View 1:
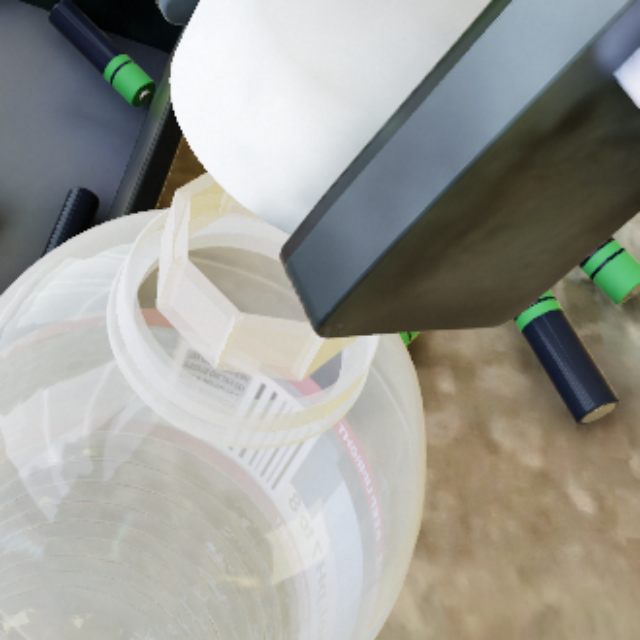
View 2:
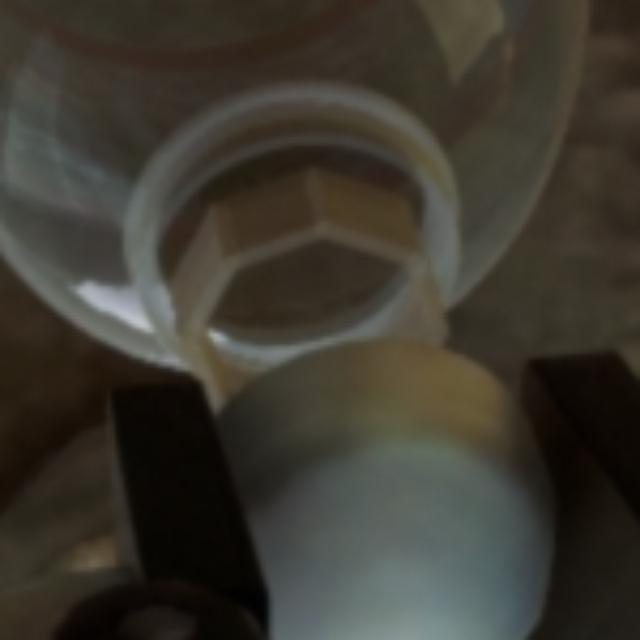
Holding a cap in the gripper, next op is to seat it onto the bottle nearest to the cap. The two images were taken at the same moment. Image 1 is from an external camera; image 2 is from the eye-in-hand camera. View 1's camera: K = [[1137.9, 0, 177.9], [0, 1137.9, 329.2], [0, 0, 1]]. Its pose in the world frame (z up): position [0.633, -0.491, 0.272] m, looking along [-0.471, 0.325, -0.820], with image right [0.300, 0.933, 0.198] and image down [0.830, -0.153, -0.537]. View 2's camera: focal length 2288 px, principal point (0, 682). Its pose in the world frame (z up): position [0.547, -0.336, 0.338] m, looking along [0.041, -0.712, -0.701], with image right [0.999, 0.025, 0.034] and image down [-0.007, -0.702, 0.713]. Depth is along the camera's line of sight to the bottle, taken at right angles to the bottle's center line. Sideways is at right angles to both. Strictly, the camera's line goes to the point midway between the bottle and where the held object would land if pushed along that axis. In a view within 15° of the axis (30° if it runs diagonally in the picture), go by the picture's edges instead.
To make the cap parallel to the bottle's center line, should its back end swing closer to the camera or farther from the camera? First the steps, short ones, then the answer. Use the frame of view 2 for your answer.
If it were straight, the cap would be seen about 42° from end-on
It's seen about 35° from end-on
Its back end leans 42 - 35 = 7° closer to the camera, so its leading end points farther from the camera
=> farther

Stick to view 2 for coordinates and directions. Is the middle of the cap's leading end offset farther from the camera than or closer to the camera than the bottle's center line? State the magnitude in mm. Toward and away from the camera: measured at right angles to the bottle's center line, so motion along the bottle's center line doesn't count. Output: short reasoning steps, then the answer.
View 2: leading end at (358, 494), bottle at (314, 337)
View 1: leading end at (328, 124), bottle at (278, 242)
Let g be the gap along the axis, d the offset away from view 2's camera, and s the offset to the right in view 2
s ≈ 0.8 mm
In view 2 it looks 12.1 mm out along the axis: 0.62 g + 0.79 d = 12.1
In view 1 it looks 10.1 mm out along the axis: 0.65 g - 0.63 d - 0.42 s = 10.1
Solving: g = 17.6 mm, d = 1.5 mm
=> farther, 1.5 mm

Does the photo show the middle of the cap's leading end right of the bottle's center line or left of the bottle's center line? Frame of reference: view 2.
right

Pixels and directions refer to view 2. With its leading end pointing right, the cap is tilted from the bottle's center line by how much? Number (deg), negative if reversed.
-3

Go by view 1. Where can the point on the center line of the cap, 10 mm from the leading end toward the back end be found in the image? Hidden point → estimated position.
(386, 31)

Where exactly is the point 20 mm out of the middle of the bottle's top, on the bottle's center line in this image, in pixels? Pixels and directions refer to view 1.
(347, 90)

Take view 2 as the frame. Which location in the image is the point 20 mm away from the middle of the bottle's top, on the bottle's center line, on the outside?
(349, 502)

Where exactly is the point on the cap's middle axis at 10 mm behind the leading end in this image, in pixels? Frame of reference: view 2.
(383, 571)

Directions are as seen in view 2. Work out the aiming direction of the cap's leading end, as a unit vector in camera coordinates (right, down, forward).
[-0.05, -0.61, 0.79]

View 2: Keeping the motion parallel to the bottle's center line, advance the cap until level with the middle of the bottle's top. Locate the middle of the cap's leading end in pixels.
(327, 351)

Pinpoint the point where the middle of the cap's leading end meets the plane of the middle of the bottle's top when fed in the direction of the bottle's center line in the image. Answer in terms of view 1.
(270, 254)

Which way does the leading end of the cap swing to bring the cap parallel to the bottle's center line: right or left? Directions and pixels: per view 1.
right

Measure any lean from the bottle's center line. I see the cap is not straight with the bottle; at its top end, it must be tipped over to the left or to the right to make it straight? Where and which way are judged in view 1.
It must be tipped to the left.
